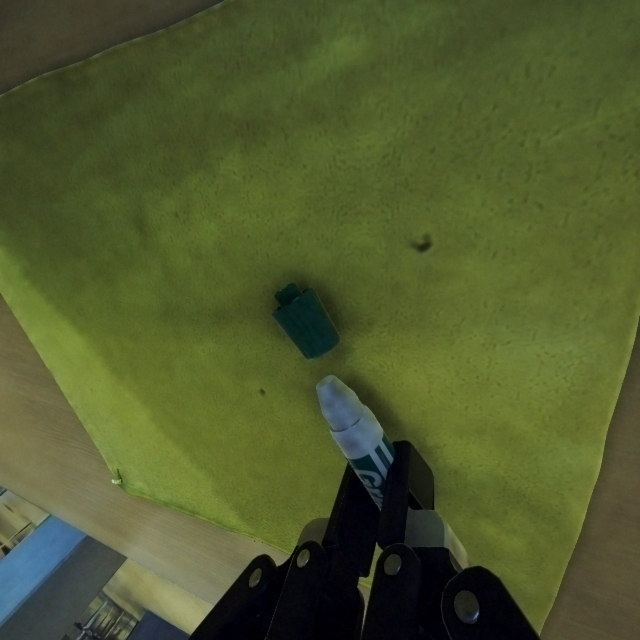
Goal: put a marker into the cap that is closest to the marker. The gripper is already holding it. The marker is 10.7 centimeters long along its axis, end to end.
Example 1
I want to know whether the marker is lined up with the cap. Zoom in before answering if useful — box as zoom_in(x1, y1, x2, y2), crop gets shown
zoom_in(230, 300, 410, 480)
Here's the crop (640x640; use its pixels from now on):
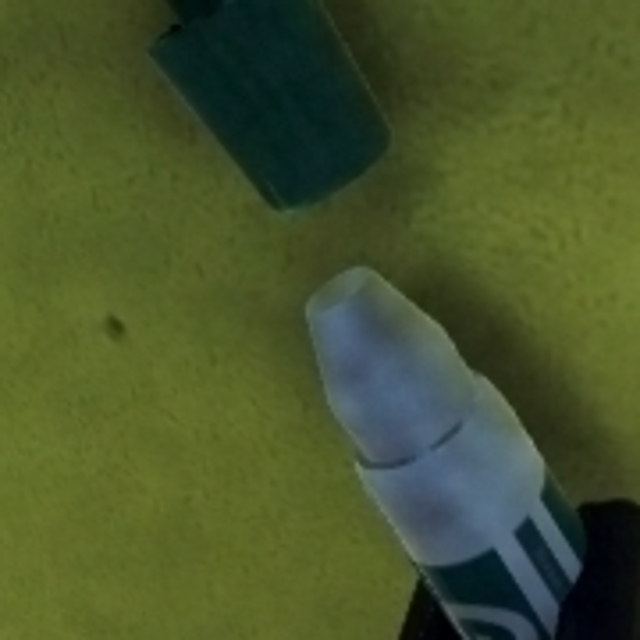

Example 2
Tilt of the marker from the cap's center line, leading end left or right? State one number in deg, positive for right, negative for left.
2

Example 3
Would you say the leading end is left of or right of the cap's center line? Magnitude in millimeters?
6.8 mm left

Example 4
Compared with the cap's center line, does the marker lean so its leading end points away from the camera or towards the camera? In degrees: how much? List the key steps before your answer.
Leading end at [337, 289]
30 mm back along its center line: [481, 515]
If it were straight, that would be at [486, 504]
The difference has a component of 6.9 px towards the camera
At about 5.79 px/mm, that's 6.9 / 5.79 = 1.2 mm
Its rear end leans asin(1.2 / 30) = 2° that way, so its leading end points away from the camera
Final answer: 2 degrees away

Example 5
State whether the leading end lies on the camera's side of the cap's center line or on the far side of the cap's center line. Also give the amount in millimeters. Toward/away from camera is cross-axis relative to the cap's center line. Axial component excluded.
8.3 mm to the camera's side
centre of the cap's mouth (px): [333, 170]
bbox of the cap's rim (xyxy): [278, 131, 388, 211]
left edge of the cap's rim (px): [278, 208]
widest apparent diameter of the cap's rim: 131 px
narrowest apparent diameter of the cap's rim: 35 px
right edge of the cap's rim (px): [387, 132]
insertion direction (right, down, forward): [-0.54, -0.82, -0.18]
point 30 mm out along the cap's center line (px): [472, 377]
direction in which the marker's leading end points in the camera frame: [-0.52, -0.84, -0.13]
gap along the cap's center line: 8.5 mm
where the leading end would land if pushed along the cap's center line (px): [292, 224]
